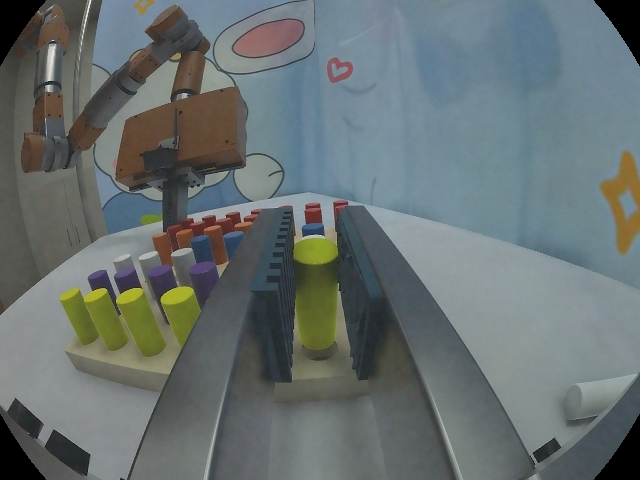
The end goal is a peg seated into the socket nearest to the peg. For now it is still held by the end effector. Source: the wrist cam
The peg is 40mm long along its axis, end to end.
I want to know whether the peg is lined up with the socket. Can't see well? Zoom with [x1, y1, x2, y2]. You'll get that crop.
[220, 200, 430, 410]
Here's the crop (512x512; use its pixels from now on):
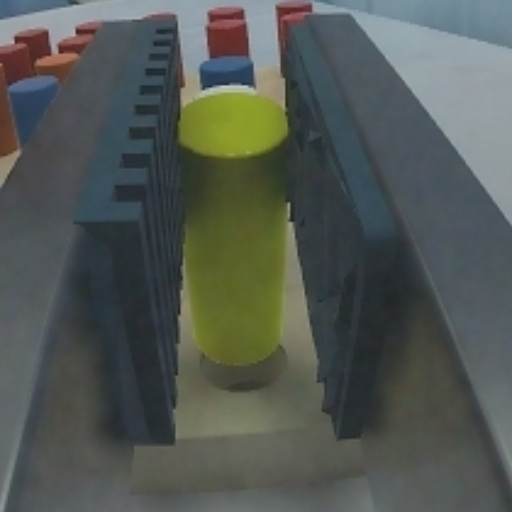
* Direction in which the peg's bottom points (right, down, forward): [0.01, 0.86, 0.51]
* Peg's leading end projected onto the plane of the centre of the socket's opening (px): [241, 355]
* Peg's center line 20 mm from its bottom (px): [234, 243]
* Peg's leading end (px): [237, 331]
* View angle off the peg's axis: 37.5 deg
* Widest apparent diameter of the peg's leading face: 90 px
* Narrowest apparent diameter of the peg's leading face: 69 px
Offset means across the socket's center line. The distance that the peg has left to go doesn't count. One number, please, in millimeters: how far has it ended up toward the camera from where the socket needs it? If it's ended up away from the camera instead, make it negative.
-2 mm
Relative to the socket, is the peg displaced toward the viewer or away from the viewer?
Away from the viewer
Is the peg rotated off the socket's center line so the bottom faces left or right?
Left
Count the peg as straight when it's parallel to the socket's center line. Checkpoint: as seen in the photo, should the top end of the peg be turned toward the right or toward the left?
left
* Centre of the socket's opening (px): [243, 360]
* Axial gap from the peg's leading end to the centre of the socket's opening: 5 mm
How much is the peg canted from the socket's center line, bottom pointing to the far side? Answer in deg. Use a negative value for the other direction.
+12.5
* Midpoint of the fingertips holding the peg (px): [229, 107]
